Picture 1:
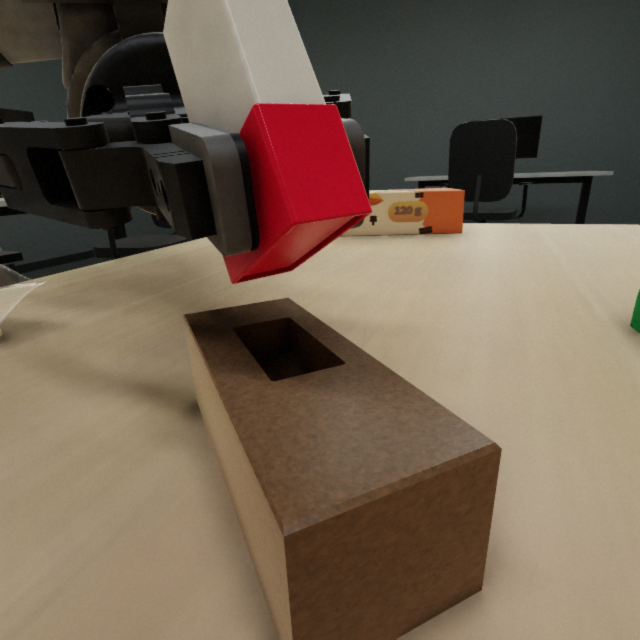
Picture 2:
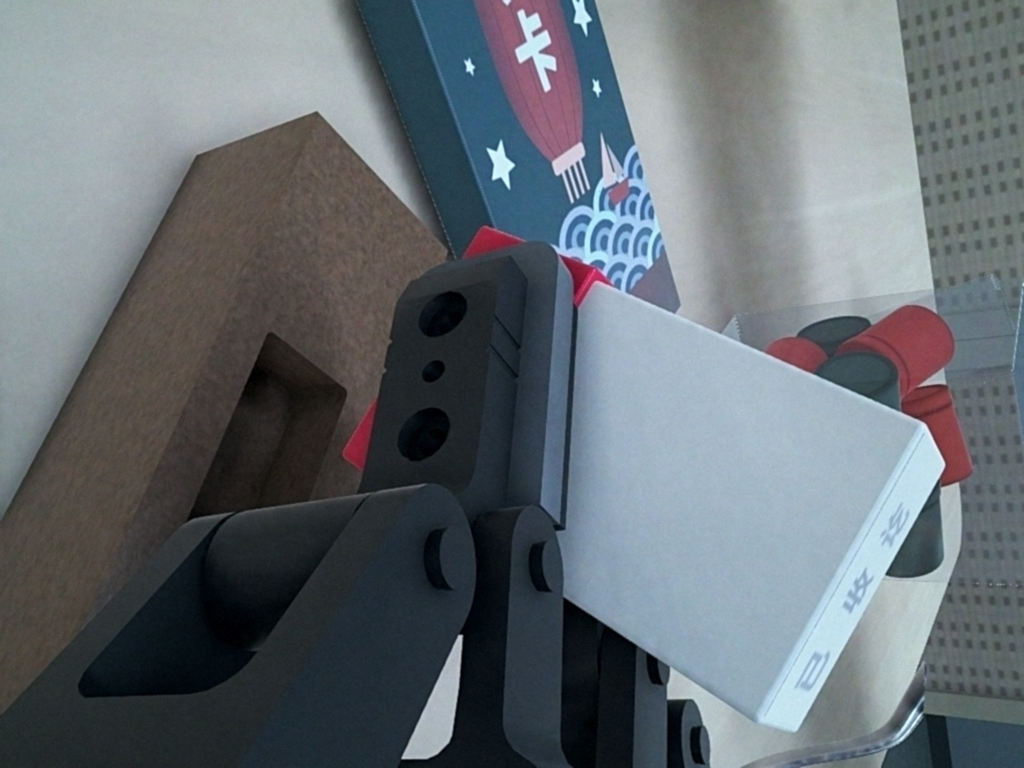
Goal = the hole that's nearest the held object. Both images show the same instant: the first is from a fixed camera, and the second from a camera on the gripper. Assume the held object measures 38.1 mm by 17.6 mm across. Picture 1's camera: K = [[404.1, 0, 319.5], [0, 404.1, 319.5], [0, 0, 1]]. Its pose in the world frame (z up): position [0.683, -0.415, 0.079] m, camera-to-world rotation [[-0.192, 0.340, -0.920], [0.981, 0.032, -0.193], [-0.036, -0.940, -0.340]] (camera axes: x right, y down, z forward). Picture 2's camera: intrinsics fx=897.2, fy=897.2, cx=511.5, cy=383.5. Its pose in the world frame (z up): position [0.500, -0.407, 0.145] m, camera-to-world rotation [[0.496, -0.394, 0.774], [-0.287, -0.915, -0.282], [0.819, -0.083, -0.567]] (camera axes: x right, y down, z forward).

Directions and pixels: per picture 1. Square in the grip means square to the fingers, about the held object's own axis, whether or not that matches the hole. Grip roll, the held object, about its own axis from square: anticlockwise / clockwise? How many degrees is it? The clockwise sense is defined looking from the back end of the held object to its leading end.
Anticlockwise, 9 degrees
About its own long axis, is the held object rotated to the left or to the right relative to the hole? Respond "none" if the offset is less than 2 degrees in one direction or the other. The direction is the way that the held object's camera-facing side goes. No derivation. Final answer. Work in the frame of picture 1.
Right
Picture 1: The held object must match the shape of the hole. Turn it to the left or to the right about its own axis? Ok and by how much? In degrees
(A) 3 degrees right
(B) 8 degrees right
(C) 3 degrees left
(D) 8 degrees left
D
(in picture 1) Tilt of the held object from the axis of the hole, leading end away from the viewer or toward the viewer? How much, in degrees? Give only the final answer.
Toward, 23 degrees
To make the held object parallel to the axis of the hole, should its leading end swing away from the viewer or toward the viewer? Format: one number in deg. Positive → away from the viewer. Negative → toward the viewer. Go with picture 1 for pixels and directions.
23
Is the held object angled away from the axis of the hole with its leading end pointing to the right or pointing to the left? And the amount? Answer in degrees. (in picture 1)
Right, 14 degrees
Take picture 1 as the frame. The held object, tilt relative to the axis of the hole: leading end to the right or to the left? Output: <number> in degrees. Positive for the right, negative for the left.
14
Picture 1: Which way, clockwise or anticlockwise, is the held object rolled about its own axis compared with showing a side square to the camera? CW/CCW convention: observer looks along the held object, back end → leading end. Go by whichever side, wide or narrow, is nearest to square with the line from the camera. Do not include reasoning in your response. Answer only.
Anticlockwise
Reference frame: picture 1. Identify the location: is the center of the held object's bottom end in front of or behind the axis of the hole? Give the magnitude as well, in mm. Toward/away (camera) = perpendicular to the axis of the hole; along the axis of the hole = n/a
In front, 17 mm
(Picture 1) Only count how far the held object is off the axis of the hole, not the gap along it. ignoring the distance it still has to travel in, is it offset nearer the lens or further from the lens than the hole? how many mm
nearer the lens, 17 mm
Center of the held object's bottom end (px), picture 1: [292, 253]
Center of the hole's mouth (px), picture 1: [282, 343]
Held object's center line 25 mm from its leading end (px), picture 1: [257, 145]
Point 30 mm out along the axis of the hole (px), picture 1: [274, 235]
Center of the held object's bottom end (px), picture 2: [447, 362]
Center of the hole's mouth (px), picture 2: [267, 470]
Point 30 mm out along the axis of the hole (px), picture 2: [414, 464]
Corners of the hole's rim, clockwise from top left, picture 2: [269, 329], [348, 391], [265, 617], [164, 570]
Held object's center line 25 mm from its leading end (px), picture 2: [570, 429]
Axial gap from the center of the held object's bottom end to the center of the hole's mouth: 28 mm
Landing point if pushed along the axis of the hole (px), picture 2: [314, 379]
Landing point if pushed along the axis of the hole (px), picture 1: [299, 370]
